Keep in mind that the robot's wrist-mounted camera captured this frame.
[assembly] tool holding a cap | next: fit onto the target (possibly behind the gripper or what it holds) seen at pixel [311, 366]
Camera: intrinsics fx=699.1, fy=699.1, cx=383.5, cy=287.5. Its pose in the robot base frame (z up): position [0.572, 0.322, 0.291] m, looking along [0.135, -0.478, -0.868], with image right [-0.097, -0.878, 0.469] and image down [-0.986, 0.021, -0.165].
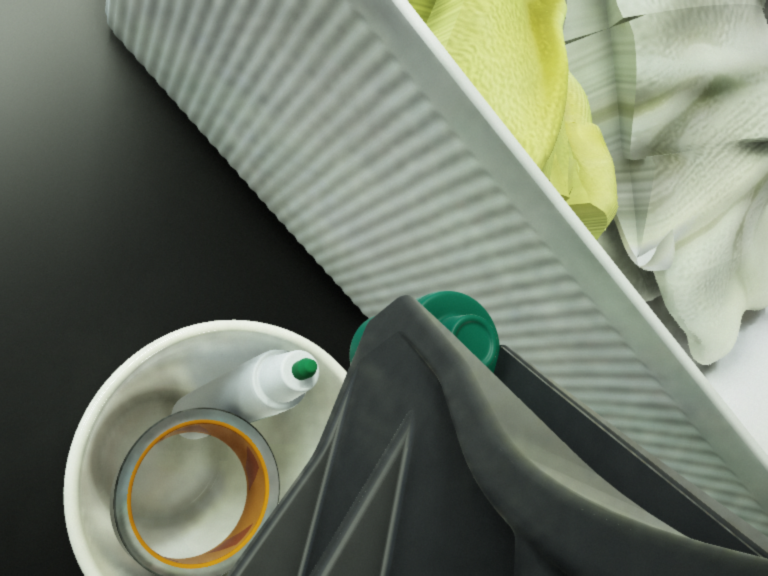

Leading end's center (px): (387, 356)
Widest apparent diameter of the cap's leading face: 86 px
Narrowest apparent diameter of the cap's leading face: 75 px
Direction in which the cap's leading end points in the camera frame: [-0.46, 0.18, 0.87]
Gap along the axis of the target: 43.4 mm
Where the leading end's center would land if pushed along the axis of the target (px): (305, 370)
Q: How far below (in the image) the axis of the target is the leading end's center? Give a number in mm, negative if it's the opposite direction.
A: 0.7
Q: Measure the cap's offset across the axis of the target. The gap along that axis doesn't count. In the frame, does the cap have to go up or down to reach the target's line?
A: It has to go up in the frame.
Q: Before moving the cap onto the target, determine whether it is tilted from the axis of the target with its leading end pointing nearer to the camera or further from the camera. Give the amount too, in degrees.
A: 0.3° further
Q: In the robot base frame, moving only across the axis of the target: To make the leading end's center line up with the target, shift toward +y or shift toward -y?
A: -y
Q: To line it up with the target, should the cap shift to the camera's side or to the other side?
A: the other side
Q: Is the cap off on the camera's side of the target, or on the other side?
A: the camera's side
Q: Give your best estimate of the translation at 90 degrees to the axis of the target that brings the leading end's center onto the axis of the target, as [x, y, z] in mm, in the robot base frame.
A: [0.9, -1.7, 0.0]
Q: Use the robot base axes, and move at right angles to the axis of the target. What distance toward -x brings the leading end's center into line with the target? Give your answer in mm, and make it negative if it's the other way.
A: -0.9
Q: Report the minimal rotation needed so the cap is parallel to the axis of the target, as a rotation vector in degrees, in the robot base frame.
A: [0, -1, 0]
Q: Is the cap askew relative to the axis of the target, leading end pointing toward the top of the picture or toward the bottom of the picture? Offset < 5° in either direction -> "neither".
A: neither
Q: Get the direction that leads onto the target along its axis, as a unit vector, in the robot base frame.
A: [0.00, 0.00, -1.00]
